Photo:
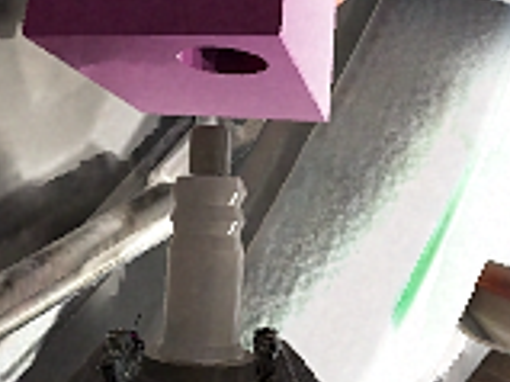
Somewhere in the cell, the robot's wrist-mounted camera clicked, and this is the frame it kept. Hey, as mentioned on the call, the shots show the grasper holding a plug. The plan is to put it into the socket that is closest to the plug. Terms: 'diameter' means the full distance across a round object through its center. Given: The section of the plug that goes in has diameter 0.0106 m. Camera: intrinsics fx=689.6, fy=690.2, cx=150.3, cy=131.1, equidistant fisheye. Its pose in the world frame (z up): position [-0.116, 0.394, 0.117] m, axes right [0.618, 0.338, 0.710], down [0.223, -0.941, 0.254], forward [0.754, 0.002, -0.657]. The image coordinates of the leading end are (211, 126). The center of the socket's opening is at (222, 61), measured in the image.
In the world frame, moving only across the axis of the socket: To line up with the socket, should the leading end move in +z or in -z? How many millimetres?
+z, 4.6 mm
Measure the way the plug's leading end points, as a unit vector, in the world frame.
[-0.12, 0.95, -0.28]
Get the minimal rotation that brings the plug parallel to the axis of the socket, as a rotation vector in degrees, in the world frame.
[0, -2, -7]
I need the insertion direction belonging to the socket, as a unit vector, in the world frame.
[0.00, 0.96, -0.28]
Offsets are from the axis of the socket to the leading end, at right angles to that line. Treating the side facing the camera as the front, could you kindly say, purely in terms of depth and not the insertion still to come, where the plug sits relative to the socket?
Behind it
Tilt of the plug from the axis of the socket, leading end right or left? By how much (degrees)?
left, 4°
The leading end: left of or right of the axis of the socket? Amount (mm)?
left, 0.6 mm
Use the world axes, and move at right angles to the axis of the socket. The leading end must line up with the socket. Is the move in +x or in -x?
-x
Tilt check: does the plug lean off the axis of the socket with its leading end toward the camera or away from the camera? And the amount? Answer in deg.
toward, 5°
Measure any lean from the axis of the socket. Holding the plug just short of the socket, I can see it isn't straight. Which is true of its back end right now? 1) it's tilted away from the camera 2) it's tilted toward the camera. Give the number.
1
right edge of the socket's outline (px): (268, 66)
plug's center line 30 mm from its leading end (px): (201, 339)
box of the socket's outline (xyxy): [177, 46, 268, 75]
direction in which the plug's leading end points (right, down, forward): [0.05, -0.99, 0.10]
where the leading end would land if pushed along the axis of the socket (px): (216, 76)
